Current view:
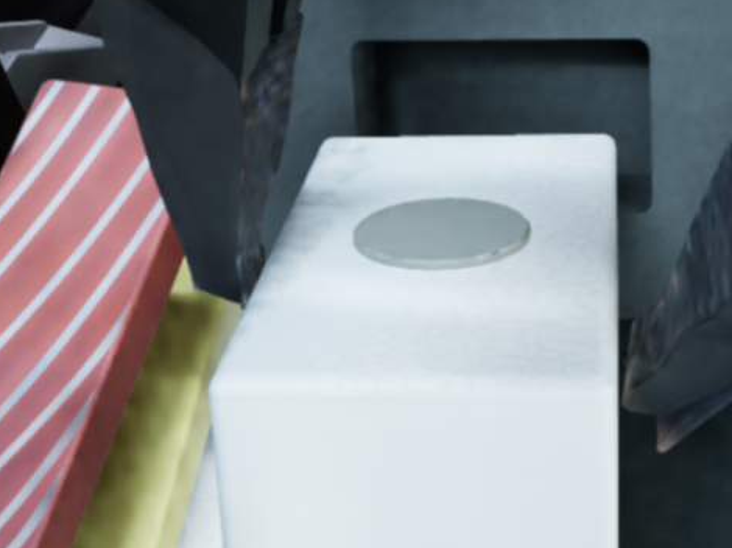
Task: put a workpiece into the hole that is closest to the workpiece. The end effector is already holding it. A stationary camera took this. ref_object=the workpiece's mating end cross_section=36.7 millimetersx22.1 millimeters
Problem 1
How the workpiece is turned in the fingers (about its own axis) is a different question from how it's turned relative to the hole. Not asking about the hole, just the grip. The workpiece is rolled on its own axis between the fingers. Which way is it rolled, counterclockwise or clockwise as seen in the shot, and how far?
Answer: Counterclockwise, 18°
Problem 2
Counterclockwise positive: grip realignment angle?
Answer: -18°
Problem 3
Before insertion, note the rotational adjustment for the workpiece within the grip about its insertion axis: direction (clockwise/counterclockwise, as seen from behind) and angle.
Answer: Clockwise, 18°
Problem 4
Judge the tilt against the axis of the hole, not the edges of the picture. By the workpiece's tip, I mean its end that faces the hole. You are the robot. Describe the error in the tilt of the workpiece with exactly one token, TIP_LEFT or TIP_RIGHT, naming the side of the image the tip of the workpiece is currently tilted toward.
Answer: TIP_LEFT
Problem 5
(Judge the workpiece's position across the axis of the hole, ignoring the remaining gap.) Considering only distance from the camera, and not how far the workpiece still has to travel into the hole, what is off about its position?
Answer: It is too far from the camera
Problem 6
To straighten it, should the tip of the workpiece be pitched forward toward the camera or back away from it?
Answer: The tip should be pitched forward toward the camera.
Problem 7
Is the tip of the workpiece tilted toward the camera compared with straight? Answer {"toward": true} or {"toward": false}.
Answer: {"toward": false}
